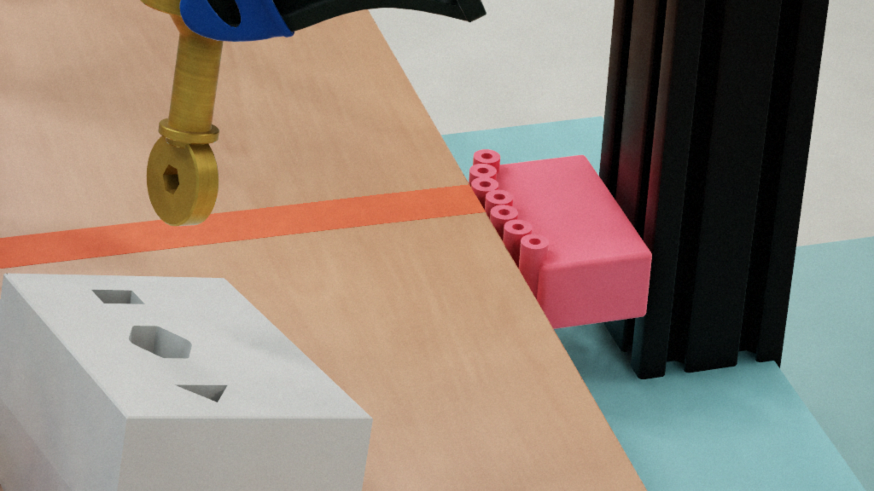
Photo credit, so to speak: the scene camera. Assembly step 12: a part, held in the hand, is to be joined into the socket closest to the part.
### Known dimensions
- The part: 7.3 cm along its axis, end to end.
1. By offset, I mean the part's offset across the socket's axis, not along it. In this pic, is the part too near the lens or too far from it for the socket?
Too far
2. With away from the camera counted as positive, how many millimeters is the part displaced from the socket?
10.7 mm
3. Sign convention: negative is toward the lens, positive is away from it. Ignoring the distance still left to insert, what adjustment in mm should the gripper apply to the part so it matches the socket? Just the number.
-10.7
